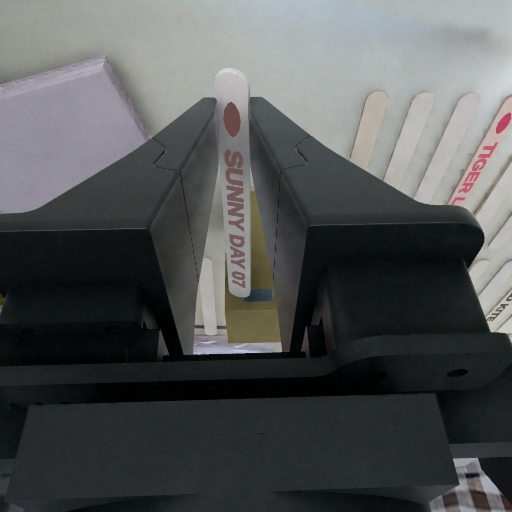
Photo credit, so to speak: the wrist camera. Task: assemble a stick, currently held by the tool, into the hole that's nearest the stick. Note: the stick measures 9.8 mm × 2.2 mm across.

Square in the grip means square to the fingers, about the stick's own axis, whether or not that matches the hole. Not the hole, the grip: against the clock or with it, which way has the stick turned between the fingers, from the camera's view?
with

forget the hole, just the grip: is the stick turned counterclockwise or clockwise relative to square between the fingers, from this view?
clockwise

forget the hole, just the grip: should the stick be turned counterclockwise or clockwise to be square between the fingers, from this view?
counterclockwise

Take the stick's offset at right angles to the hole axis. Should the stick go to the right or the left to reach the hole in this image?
The right

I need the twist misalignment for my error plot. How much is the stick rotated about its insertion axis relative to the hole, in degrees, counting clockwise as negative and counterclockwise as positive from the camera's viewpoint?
-14°
